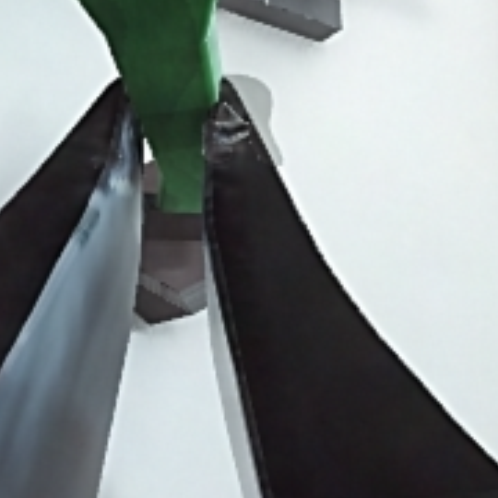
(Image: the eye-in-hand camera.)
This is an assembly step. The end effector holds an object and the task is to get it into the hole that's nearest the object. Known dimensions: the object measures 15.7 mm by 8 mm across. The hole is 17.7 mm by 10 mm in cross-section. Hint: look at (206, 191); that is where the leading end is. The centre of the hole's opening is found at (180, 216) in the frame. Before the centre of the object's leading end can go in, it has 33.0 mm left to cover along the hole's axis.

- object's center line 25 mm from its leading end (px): (193, 144)
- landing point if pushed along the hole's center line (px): (218, 235)
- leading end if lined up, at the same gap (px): (161, 168)
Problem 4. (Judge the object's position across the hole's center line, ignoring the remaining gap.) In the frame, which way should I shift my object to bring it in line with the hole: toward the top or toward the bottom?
top
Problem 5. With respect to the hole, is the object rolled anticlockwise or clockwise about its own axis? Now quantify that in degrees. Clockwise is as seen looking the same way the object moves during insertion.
clockwise, 1°
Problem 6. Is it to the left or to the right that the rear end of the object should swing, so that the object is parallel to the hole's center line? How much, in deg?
0°
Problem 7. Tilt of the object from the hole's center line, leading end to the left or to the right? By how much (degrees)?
0°
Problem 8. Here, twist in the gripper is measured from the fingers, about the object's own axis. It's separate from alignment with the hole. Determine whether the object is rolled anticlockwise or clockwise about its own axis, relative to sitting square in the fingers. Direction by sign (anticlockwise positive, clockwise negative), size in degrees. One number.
-1
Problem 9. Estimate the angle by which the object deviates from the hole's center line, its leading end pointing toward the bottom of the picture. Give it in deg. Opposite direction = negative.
-1
